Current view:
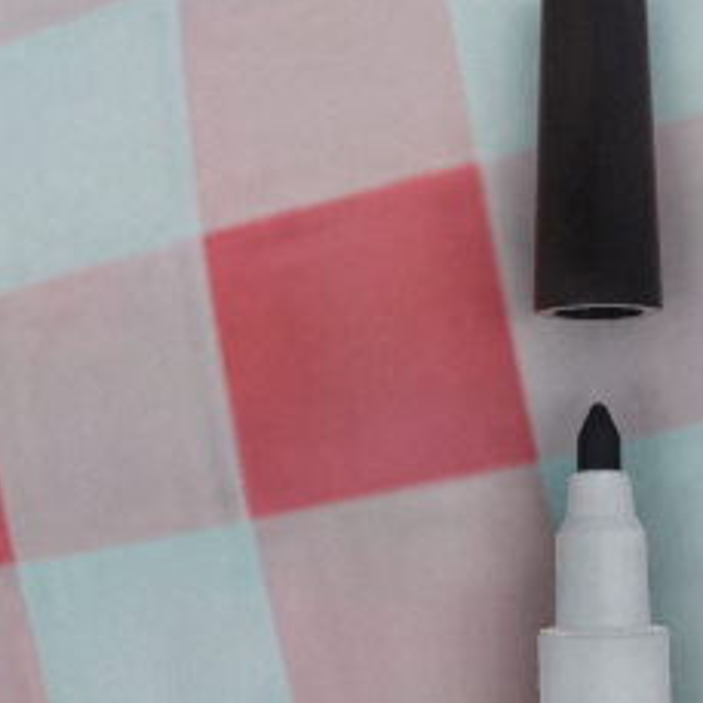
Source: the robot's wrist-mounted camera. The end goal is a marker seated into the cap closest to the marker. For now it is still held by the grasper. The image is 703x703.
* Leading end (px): [598, 403]
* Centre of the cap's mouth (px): [598, 313]
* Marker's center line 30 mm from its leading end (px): [604, 660]
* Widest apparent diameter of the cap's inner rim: 88 px
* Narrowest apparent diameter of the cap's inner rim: 11 px
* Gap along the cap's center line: 11.3 mm
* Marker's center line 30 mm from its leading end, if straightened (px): [604, 656]
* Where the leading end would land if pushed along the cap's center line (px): [596, 308]
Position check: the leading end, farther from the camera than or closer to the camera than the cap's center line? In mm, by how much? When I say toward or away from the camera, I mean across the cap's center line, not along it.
Hard to tell from this view: probably between 8.0 mm closer and 5.0 mm farther. A closer look or another angle would help.
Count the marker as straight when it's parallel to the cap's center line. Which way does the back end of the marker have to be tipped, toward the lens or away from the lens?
Away from the lens
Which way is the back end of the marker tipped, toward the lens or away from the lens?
Toward the lens
